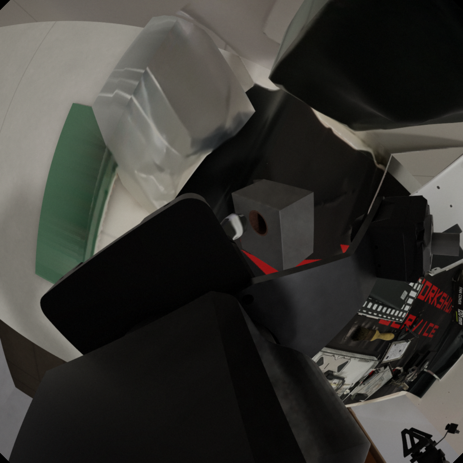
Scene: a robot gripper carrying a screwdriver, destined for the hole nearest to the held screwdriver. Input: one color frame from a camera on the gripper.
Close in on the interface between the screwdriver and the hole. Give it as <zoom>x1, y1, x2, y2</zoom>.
<zoom>190, 170, 290, 270</zoom>
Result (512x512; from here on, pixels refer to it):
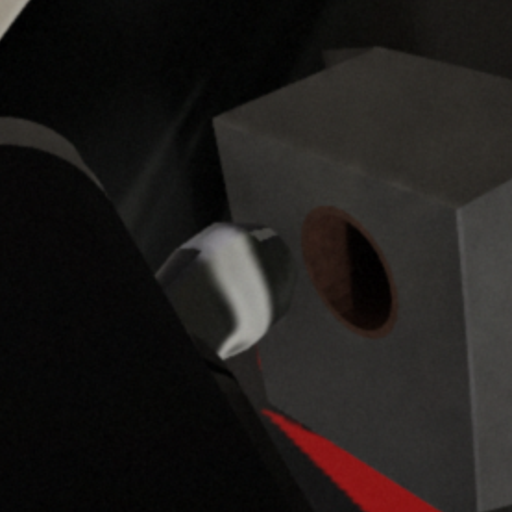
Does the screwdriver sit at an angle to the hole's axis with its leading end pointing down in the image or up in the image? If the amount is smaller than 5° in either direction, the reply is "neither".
up
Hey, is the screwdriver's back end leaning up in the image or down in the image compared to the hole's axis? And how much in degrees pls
8.7° down
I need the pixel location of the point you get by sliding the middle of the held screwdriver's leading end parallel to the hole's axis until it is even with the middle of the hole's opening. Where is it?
(321, 228)
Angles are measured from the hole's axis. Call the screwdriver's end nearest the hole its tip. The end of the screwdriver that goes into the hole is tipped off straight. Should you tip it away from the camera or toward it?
toward
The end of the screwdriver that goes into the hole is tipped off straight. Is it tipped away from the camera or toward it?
away
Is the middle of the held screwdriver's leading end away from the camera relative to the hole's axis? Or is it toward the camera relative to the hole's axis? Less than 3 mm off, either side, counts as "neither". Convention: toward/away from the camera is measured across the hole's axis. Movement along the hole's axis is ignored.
neither
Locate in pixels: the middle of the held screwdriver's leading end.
(266, 257)
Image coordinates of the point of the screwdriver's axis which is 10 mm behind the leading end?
(226, 287)
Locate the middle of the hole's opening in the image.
(347, 273)
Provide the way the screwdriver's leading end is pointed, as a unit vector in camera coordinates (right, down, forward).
[0.68, -0.53, 0.50]
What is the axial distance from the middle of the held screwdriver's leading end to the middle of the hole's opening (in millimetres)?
12.5
